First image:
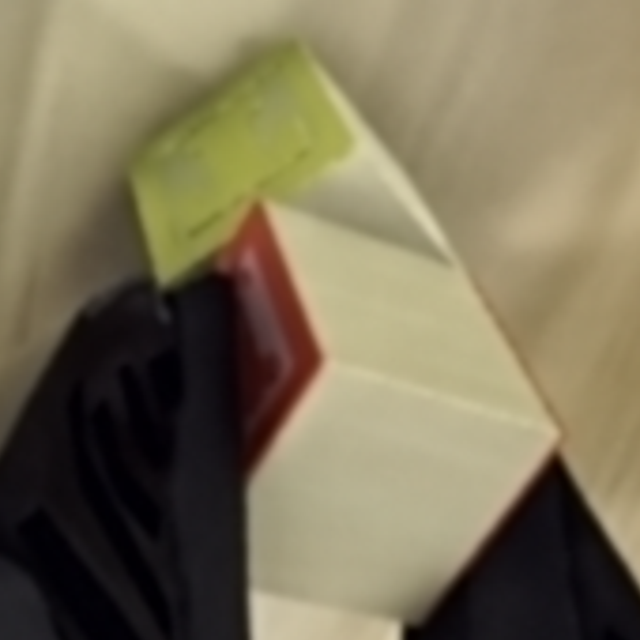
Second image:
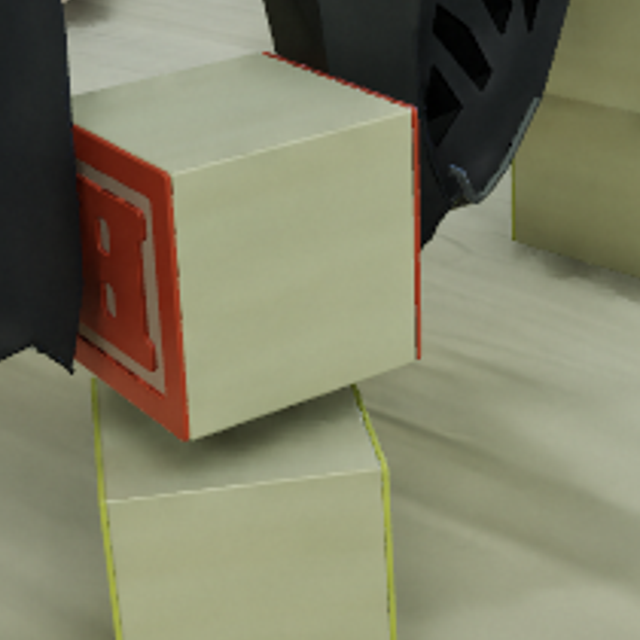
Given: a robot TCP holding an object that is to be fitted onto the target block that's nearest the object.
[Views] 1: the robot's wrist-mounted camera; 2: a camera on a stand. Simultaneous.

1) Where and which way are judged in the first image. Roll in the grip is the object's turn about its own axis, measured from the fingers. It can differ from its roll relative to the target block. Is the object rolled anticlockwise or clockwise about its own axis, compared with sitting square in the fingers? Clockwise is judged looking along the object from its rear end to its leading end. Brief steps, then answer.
Across its leading end, its midline runs from [250, 418] to [368, 235]
Square in the fingers, that would run from [237, 414] to [381, 241]
So it's rolled about 8° anticlockwise
So: anticlockwise
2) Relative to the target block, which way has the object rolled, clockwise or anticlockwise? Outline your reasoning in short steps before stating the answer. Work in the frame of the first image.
Across its leading end, its midline runs from [250, 418] to [368, 235]
Matched to the target block, that would run from [211, 397] to [406, 261]
So it's rolled about 26° anticlockwise
So: anticlockwise
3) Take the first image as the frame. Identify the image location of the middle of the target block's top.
[325, 289]
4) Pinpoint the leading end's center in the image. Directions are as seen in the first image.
[307, 330]
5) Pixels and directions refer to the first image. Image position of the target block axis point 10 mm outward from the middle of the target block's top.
[347, 340]
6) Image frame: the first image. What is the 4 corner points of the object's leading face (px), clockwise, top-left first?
[256, 195], [470, 272], [351, 446], [141, 388]
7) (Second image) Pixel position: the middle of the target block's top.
[229, 417]
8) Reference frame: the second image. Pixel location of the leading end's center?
[234, 353]
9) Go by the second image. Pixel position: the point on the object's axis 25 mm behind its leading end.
[221, 141]
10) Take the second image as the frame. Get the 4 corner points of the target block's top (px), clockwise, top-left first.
[88, 374], [342, 344], [390, 466], [97, 502]
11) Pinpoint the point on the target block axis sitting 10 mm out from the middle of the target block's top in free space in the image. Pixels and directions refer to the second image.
[222, 336]
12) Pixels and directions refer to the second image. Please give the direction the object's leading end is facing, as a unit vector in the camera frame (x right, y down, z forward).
[0.06, 0.93, 0.37]
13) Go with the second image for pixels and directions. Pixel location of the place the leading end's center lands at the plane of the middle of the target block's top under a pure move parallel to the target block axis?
[238, 400]
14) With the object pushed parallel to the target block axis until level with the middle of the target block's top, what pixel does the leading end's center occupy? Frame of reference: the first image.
[295, 299]
